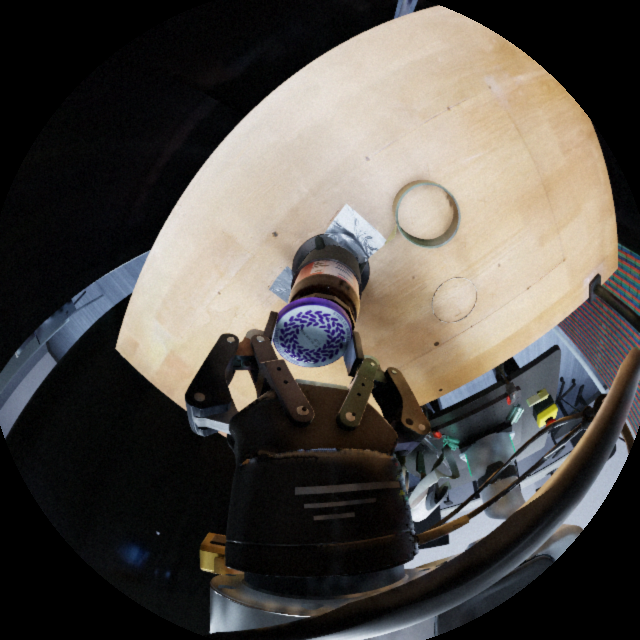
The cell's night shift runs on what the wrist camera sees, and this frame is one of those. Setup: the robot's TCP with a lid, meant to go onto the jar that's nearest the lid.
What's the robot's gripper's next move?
Swing the lid's back end 8.5° left and 2.3° farther from the camera, pivoting on its leading end. Move the lid 5.5 mm right and 1.0 mm closer to the camera. Then push it straight on.

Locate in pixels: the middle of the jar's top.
[319, 327]

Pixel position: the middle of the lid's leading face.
[312, 332]

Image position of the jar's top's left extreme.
[285, 320]

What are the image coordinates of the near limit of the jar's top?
[326, 297]

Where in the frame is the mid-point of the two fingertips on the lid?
[312, 326]

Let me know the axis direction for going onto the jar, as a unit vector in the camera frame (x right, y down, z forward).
[0.11, -0.55, 0.83]

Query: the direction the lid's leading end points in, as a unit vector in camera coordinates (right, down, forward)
[-0.05, -0.54, 0.84]

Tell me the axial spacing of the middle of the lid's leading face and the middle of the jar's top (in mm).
8.0 mm

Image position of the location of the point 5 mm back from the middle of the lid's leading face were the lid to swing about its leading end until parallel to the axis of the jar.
[311, 336]

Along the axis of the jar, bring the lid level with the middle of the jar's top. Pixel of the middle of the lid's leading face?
[313, 327]

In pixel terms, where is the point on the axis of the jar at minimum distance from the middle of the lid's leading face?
[318, 332]
